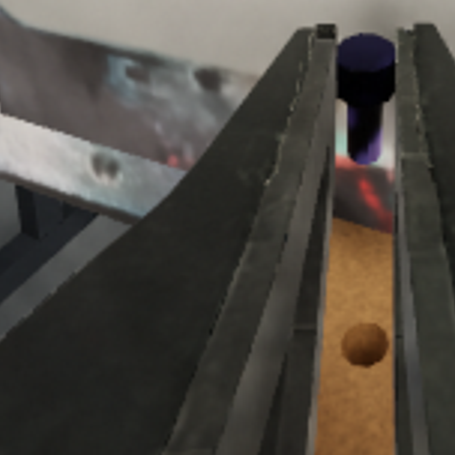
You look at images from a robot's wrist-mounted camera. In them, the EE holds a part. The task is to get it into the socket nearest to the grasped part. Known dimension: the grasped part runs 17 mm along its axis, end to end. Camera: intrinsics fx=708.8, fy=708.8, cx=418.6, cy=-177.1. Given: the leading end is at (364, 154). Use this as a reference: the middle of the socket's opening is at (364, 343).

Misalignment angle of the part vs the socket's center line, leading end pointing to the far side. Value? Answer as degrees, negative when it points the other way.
5
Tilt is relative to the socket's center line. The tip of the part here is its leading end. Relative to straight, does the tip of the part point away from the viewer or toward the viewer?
away
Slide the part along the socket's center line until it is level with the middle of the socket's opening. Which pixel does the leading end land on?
(365, 320)
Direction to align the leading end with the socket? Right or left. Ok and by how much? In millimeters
0.1 mm left
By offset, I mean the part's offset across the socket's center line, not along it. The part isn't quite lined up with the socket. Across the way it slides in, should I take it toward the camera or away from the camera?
toward
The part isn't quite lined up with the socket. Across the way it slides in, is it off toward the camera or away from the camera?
away
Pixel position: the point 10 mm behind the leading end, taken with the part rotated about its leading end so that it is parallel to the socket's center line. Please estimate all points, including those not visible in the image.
(364, 90)
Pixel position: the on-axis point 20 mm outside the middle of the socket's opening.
(364, 226)
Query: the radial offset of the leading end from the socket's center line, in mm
3.7
